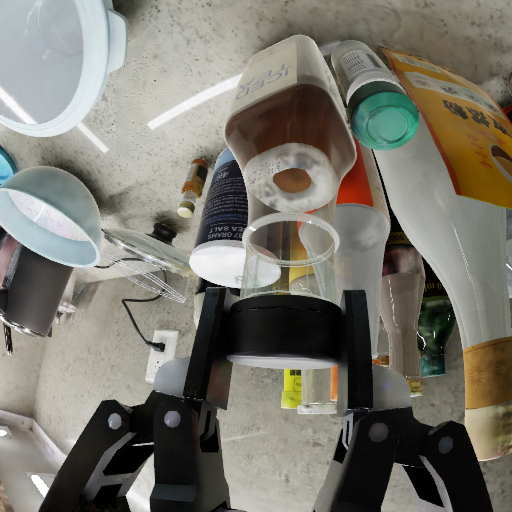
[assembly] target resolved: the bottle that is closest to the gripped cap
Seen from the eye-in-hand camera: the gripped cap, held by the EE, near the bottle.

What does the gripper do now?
It's lined up and straight, so slide it straight on.
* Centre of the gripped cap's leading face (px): (286, 313)
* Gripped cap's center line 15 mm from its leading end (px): (283, 355)
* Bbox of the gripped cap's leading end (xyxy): [230, 293, 342, 327]
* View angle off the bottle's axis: 72°
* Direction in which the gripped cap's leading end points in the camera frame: [0.09, -0.87, 0.49]
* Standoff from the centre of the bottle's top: 1.8 mm
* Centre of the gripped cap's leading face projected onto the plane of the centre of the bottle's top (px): (286, 308)
